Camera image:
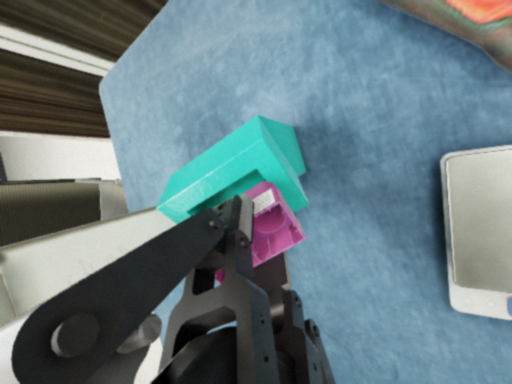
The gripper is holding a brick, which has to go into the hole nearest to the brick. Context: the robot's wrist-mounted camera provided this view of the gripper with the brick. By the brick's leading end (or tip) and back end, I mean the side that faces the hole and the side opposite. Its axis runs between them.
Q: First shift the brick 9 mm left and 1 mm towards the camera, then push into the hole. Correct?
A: No. Swing the brick's back end 10° away from the camera, pivoting on its leading end. Then make that move, and slide it straight in.

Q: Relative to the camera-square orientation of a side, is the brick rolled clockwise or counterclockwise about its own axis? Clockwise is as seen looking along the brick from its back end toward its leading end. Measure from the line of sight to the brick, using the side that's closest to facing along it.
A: counterclockwise
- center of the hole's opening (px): (233, 205)
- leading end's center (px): (245, 212)
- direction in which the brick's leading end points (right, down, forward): [-0.08, -0.45, 0.89]
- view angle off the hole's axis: 40°
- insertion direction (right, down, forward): [-0.07, -0.60, 0.80]
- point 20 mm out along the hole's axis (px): (232, 224)
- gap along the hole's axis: 6 mm
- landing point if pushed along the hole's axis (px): (245, 206)
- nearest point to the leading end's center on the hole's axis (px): (233, 211)
